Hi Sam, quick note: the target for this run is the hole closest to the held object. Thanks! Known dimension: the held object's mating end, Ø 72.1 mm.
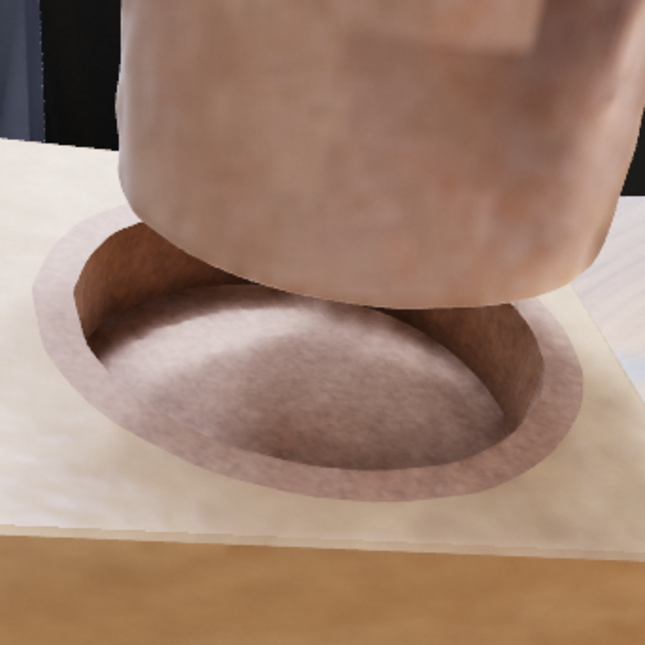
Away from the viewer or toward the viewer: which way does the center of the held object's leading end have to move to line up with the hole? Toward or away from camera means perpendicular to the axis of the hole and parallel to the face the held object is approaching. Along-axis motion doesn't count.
toward
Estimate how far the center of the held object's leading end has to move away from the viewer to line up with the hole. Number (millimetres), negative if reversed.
-3.8
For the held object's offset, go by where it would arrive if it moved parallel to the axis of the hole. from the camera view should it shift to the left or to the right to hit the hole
to the left
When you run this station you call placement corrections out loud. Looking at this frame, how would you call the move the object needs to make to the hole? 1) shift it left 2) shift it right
1
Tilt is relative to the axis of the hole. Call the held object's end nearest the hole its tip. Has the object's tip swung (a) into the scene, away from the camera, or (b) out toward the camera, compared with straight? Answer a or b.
b
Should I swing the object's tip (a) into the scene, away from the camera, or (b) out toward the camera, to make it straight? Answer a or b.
a
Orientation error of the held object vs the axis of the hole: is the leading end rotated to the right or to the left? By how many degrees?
right, 4 deg
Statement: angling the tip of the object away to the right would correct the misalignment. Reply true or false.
false
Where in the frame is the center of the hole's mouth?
[313, 316]
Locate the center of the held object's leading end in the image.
[359, 200]
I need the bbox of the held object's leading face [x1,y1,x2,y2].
[121, 119, 600, 314]
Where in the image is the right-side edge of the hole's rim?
[545, 368]
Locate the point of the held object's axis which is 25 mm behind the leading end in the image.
[387, 25]
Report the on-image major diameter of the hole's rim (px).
476 px
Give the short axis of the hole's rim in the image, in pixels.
250 px
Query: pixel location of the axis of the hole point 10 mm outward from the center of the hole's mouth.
[325, 260]
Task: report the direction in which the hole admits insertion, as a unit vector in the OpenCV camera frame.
[-0.17, 0.77, 0.62]
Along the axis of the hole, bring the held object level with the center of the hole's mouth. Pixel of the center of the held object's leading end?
[333, 308]
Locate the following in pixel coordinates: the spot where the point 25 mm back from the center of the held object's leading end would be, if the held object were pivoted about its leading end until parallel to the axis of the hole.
[399, 30]
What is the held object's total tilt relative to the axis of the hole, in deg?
5 deg
